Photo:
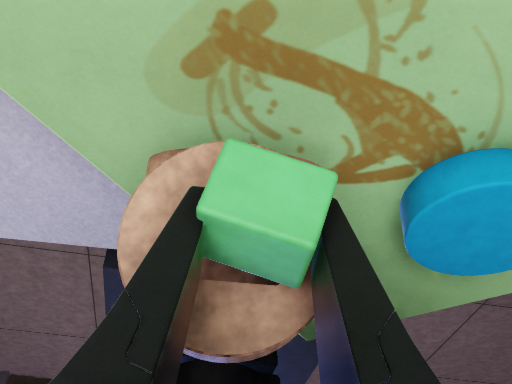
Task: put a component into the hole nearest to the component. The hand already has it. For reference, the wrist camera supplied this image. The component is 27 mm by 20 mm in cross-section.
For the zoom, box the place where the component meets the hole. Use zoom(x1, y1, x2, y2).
zoom(110, 74, 420, 384)
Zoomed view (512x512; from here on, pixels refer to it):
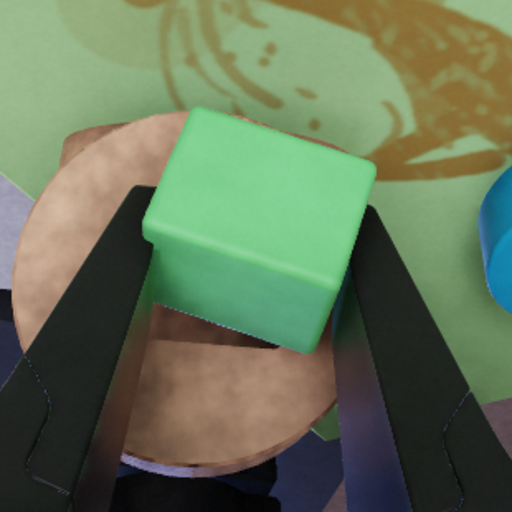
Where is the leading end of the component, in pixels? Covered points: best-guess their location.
(247, 272)
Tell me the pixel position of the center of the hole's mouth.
(197, 277)
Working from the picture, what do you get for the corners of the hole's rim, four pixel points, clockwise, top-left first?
(116, 207), (288, 222), (281, 350), (101, 335)
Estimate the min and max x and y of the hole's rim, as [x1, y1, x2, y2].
[101, 207, 288, 350]
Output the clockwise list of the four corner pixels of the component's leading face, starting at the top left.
(188, 192), (348, 245), (312, 359), (142, 300)
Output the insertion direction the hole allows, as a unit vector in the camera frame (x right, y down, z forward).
[-0.06, 0.33, 0.94]
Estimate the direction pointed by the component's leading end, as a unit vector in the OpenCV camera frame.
[-0.07, 0.47, 0.88]
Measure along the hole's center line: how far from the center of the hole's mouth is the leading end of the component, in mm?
Can't tell exactly when looking along the axis: about 0 to 9 mm. A look from the side would help.
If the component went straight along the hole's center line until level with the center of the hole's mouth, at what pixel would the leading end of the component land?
(247, 276)
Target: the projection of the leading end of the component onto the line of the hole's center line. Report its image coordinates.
(197, 273)
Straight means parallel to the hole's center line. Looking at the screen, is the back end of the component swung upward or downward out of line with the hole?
upward
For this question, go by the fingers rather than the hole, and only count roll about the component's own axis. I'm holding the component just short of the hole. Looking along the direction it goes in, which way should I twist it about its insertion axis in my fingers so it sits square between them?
Counterclockwise
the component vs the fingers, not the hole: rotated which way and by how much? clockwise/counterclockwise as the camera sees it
clockwise, 15.4°
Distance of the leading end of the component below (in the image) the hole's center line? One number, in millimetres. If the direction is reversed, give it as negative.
0
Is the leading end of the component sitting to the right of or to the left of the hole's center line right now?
right
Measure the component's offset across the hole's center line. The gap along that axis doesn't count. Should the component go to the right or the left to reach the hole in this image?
The left
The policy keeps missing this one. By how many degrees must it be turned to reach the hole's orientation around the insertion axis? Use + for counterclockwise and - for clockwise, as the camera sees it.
15.1°
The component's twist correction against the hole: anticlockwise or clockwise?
The twist correction is anticlockwise.
